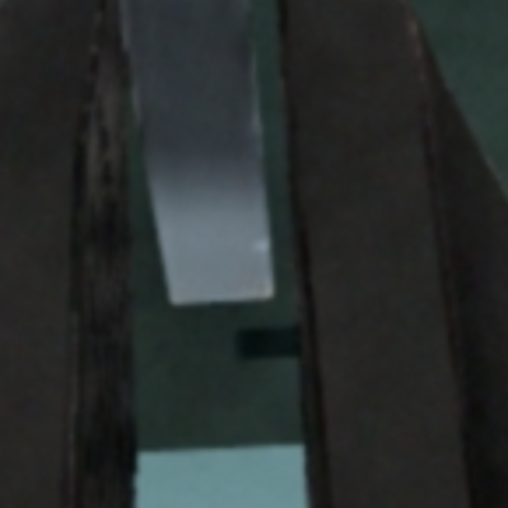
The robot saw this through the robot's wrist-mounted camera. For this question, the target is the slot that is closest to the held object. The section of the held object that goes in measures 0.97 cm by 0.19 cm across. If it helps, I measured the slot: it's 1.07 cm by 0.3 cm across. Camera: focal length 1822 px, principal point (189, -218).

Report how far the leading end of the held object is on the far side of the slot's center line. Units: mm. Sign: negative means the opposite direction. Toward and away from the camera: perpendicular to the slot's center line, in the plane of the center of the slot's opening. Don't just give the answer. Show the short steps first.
Leading end at (222, 293), slot at (288, 341)
Gap along the axis ≈ 10.8 mm
Pushed straight in, it lands at (228, 329)
Its miss has a component of 20.8 px farther from the camera
Scale that way ≈ 10.29 px/mm
Offset = 20.8 / 10.29 = 2.0 mm
Answer: 2.0
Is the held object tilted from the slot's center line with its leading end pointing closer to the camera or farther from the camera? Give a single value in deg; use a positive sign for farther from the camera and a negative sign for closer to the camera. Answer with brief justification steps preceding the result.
If it were straight, the held object would be seen about 18° from end-on
It's seen about 27° from end-on
Its back end leans 27 - 18 = 9° farther from the camera, so its leading end points closer to the camera
Answer: -9
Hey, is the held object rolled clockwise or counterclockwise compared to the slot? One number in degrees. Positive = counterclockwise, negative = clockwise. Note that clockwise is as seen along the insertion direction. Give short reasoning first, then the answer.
Across its leading end, its midline runs from (170, 296) to (274, 290)
Matched to the slot, that would run from (170, 296) to (274, 290)
So it's rolled about 0°
Answer: 0
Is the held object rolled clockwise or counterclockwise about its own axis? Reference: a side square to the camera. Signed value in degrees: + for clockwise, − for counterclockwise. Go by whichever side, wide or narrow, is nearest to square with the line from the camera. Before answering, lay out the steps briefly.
Across its leading end, its midline runs from (170, 296) to (274, 290)
Square to the camera, that would run from (170, 301) to (274, 285)
So it's rolled about 6° clockwise
Answer: 6
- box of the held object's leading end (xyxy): [170, 281, 275, 306]
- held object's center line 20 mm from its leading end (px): (207, 184)
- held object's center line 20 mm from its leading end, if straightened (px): (208, 216)
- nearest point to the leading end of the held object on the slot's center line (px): (285, 306)
